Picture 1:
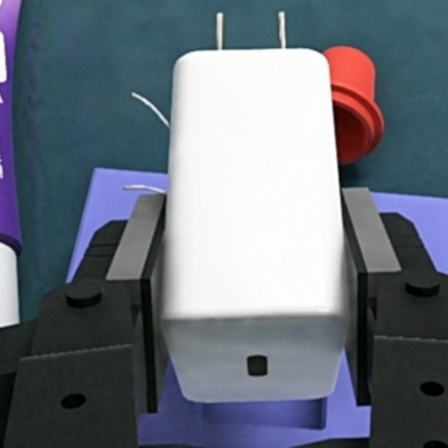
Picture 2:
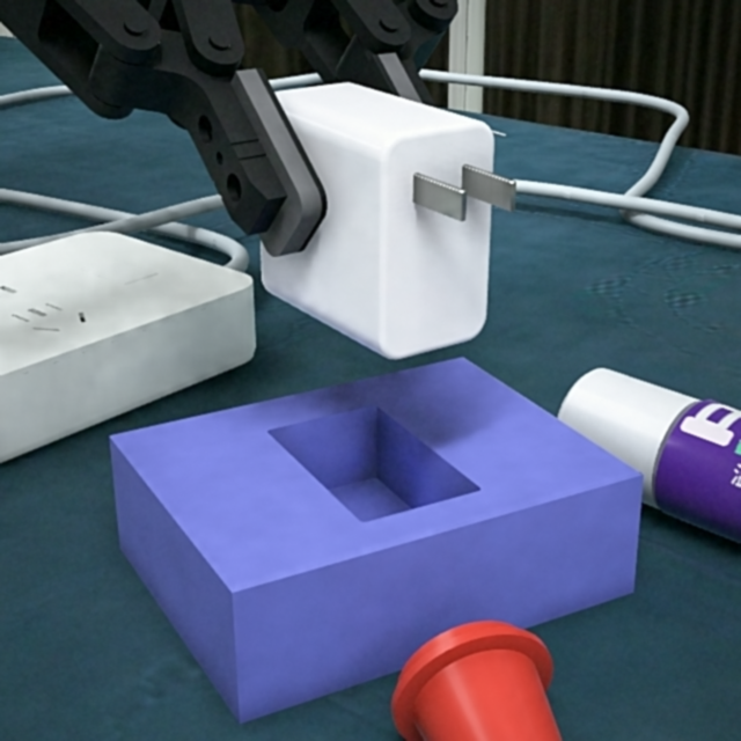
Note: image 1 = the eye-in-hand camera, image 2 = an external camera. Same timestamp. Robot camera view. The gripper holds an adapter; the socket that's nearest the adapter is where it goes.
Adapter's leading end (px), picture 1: (256, 279)
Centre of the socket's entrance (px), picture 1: (269, 314)
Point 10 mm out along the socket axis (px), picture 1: (270, 300)
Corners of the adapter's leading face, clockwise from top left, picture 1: (199, 176), (310, 173), (324, 400), (193, 404)
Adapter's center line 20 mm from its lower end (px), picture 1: (255, 240)
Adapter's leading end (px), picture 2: (369, 316)
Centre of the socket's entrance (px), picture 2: (369, 458)
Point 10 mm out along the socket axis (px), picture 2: (368, 421)
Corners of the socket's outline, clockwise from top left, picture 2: (265, 430), (375, 405), (482, 489), (362, 523)
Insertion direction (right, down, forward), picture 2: [0.01, 0.92, 0.40]
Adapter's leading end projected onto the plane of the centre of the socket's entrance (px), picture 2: (371, 448)
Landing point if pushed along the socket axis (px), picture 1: (256, 330)
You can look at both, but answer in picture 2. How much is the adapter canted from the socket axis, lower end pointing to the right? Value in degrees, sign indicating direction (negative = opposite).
-1
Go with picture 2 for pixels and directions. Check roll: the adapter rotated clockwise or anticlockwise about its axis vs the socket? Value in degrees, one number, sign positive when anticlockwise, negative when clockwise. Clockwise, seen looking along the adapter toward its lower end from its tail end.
7
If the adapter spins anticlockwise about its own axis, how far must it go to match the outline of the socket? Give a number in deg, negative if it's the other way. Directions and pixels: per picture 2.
-7
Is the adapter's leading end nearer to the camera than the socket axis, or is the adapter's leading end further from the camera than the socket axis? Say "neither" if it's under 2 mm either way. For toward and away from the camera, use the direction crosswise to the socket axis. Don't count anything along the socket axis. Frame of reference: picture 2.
Further
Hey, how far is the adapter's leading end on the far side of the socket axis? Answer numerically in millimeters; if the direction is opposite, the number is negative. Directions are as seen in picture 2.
5.2
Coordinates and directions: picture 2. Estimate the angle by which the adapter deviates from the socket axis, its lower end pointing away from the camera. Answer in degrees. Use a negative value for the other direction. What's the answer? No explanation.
0
